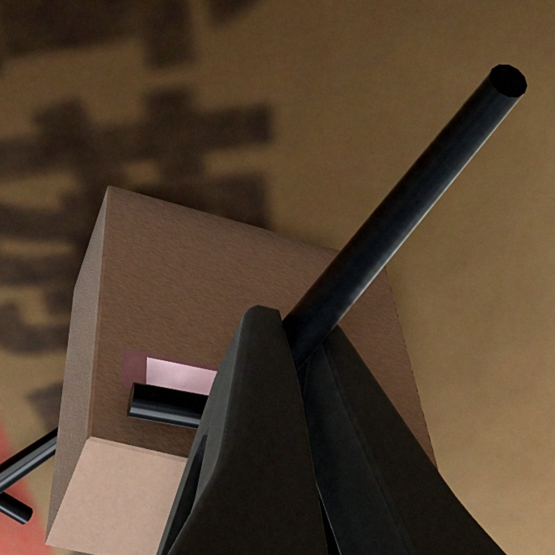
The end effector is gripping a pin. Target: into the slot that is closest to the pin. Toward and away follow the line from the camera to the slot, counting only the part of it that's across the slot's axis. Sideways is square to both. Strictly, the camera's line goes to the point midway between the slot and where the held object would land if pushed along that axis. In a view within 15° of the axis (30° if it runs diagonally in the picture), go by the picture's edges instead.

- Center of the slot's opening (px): (242, 395)
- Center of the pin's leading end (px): (226, 423)
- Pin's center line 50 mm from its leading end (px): (374, 243)
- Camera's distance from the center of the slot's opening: 14.5 cm
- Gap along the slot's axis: 4.2 mm
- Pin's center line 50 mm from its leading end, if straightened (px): (401, 101)
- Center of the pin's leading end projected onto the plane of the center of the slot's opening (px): (216, 443)
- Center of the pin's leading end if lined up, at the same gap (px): (253, 375)
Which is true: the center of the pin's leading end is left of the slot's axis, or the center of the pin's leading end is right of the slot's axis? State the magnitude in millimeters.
Left, 0.1 mm
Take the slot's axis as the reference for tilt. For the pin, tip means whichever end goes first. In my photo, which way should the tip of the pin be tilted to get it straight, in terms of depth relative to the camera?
Toward the camera
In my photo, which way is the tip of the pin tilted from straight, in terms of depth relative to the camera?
Away from the camera
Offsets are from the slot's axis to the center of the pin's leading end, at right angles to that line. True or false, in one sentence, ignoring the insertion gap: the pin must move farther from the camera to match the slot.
True, it must move farther from the camera.
